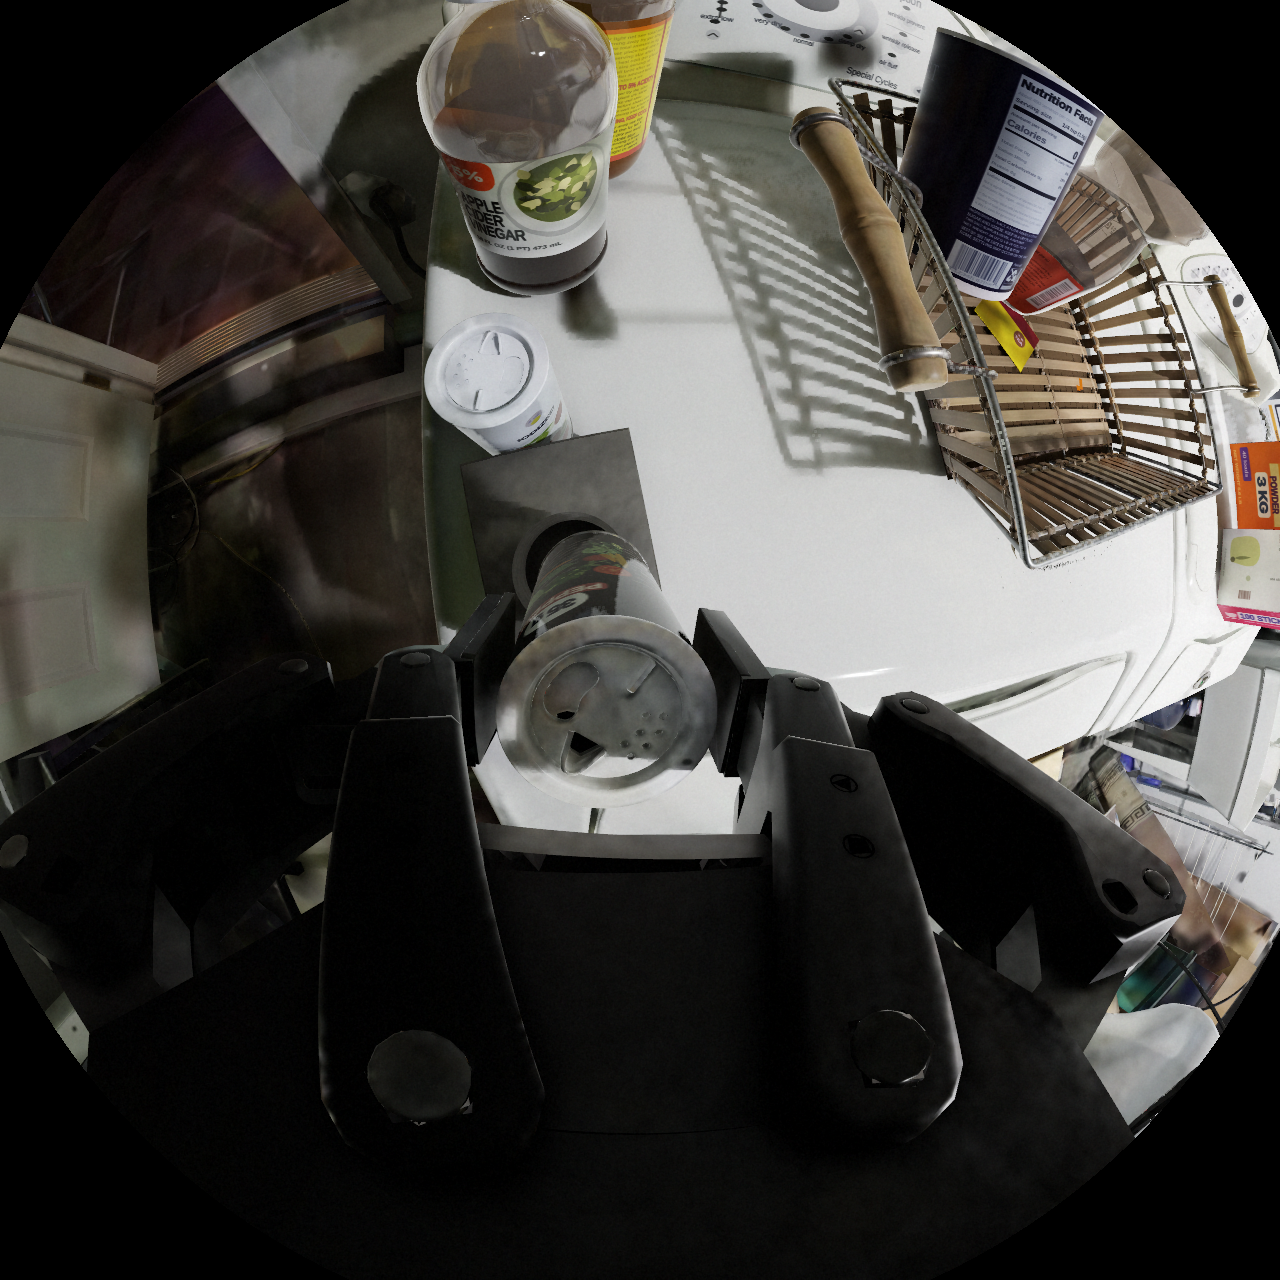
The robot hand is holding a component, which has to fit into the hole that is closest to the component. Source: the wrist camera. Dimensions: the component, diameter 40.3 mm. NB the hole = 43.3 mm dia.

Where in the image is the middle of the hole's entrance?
(570, 570)

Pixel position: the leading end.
(594, 586)

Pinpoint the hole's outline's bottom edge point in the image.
(571, 629)

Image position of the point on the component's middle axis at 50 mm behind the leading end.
(599, 638)

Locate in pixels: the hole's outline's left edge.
(512, 572)

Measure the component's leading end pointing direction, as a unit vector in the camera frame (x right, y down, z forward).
[-0.11, -0.37, 0.92]

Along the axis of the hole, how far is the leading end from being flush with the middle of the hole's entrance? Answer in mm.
Hard to tell when looking along the axis: about 0 to 14 mm. A side view would settle it.

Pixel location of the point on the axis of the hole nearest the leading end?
(570, 571)

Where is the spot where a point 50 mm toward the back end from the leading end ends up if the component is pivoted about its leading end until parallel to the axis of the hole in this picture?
(595, 597)

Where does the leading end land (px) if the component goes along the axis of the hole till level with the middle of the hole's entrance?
(594, 585)

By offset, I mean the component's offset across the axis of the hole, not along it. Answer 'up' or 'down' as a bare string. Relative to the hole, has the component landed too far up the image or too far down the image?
down

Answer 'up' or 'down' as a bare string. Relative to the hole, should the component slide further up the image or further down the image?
up

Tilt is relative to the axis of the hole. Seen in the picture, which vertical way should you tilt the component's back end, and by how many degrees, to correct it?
Up, 12°

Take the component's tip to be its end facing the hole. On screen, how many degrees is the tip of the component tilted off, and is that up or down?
12°, up

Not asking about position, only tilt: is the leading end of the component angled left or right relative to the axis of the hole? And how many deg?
left, 1°

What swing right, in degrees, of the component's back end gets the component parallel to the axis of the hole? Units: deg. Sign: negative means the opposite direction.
-1

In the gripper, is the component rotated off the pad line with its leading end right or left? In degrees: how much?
left, 2°
